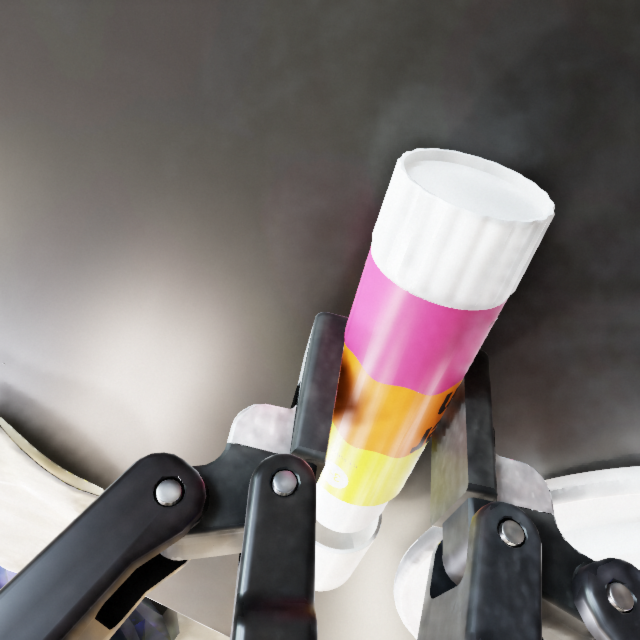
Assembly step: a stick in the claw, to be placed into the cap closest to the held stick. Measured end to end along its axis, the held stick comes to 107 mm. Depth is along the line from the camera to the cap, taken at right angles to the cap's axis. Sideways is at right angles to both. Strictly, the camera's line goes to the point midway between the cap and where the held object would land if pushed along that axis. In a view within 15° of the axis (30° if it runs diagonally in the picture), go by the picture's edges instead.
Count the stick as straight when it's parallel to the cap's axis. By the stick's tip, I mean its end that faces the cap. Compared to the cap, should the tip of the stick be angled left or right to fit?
Left.

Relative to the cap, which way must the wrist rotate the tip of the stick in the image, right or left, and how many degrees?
Left, 2 degrees

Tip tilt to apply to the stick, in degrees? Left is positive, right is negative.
+2°
